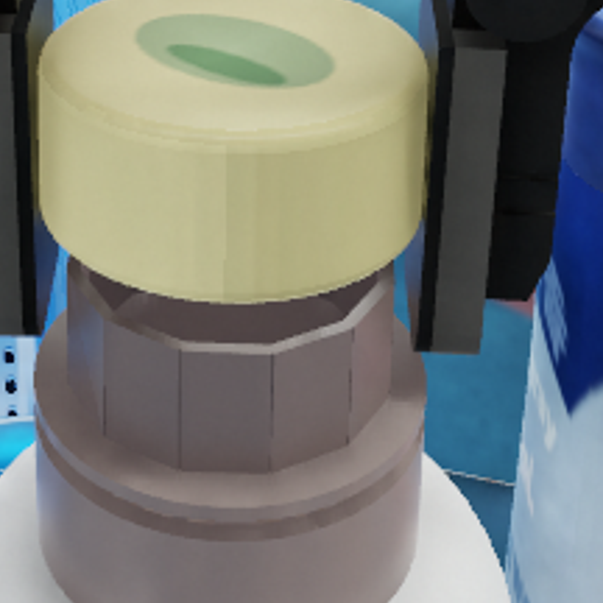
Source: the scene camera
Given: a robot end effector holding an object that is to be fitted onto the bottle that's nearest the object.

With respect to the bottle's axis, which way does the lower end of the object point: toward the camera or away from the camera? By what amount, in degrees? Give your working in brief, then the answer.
If it were straight, the object would be seen about 57° from end-on
It's seen about 62° from end-on
Its rear end leans 62 - 57 = 5° away from the camera, so its lower end points toward the camera
=> 5° toward

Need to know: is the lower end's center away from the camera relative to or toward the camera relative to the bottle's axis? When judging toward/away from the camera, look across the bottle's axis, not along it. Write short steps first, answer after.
Lower end at (230, 207), bottle at (230, 250)
Gap along the axis ≈ 2.5 mm
Pushed straight on, it lands at (230, 227)
Its miss has a component of 23.1 px away from the camera
Scale that way ≈ 5.54 px/mm
Offset = 23.1 / 5.54 = 4.2 mm
=> away

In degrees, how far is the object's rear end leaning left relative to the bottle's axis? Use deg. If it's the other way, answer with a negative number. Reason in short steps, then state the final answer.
Lower end at (230, 207)
10 mm back along its center line: (231, 120)
If it were straight, that would be at (231, 124)
The difference has a component of 0.2 px right
At about 9.62 px/mm, that's 0.2 / 9.62 = 0.0 mm
Its rear end leans asin(0.0 / 10) = 0° that way
=> 0

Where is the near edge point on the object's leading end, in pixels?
(228, 309)

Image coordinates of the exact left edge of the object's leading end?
(40, 202)

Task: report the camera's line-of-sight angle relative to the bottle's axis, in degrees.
55

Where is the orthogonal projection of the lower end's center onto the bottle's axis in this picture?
(230, 229)
